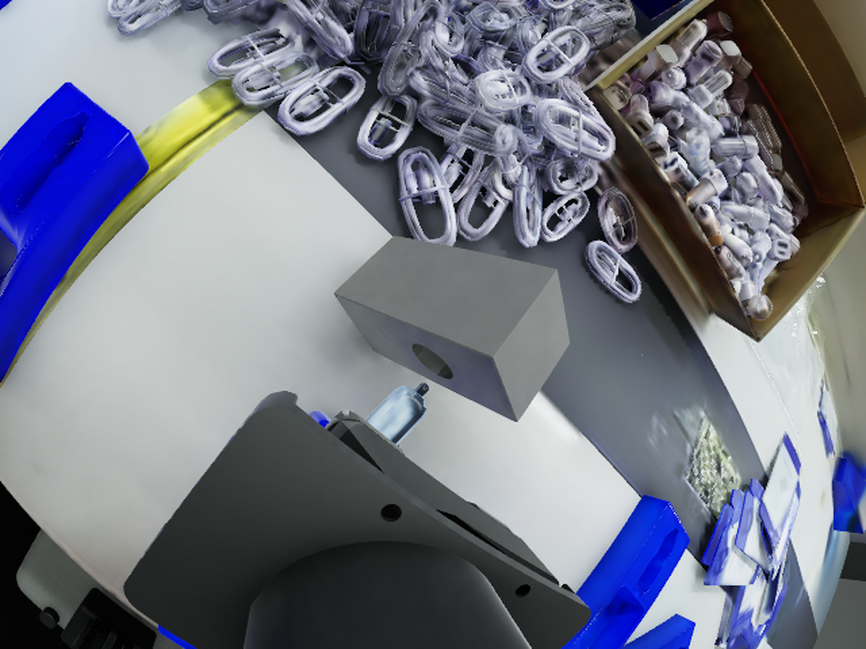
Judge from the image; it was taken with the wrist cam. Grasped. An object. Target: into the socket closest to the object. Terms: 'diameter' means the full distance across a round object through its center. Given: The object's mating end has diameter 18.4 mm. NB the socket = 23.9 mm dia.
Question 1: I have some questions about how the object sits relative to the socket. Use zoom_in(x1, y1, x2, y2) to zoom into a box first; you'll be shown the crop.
zoom_in(350, 320, 490, 460)
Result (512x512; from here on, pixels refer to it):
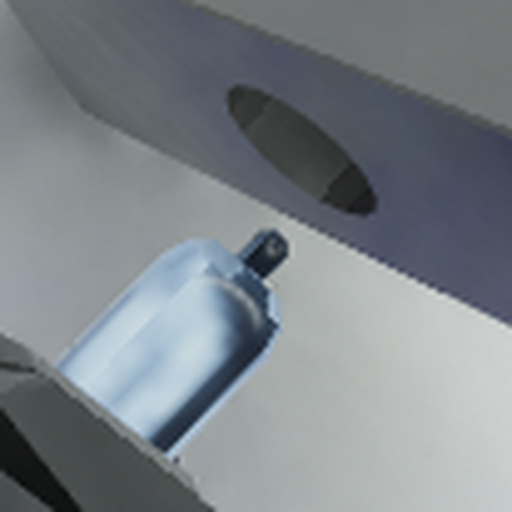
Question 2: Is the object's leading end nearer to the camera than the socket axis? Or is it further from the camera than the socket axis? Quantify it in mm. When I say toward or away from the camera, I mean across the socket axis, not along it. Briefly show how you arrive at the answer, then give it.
Leading end at [281, 235], socket at [300, 152]
Gap along the axis ≈ 10.3 mm
Pushed straight in, it lands at [332, 174]
Its miss has a component of 3.2 px nearer to the camera
Scale that way ≈ 2.5 px/mm
Offset = 3.2 / 2.5 = 1.3 mm
Answer: Nearer, 1.3 mm
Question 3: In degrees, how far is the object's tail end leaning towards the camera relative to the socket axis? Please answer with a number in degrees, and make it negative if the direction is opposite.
-13
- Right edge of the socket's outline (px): [374, 213]
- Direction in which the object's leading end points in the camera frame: [0.69, -0.71, 0.15]
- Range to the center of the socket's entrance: 18.8 cm
